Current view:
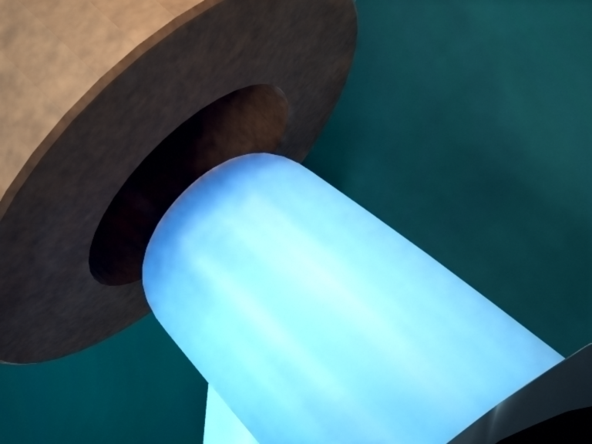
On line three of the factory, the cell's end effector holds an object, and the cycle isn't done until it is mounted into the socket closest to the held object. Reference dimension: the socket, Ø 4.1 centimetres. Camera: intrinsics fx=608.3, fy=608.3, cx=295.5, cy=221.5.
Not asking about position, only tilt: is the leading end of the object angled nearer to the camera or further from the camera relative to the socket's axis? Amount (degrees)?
nearer, 1°

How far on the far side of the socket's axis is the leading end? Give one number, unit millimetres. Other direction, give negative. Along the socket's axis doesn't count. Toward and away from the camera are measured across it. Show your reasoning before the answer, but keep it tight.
Leading end at (191, 204), socket at (197, 190)
Gap along the axis ≈ 1.9 mm
Pushed straight in, it lands at (182, 195)
Its miss has a component of 6.8 px nearer to the camera
Scale that way ≈ 2.39 px/mm
Offset = 6.8 / 2.39 = 2.8 mm
Answer: -2.8

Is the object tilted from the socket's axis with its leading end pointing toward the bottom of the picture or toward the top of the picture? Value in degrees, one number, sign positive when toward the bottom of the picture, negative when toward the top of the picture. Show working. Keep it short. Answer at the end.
Leading end at (191, 204)
30 mm back along its center line: (337, 339)
If it were straight, that would be at (334, 342)
The difference has a component of 4.1 px toward the top of the picture
At about 7.04 px/mm, that's 4.1 / 7.04 = 0.6 mm
Its rear end leans asin(0.6 / 30) = 1° that way, so its leading end points toward the bottom of the picture
Answer: 1

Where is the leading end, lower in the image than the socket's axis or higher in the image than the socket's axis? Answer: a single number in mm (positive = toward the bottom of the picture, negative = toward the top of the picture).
2.2
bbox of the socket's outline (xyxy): [89, 84, 288, 285]
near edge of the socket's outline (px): (155, 147)
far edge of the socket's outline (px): (225, 218)
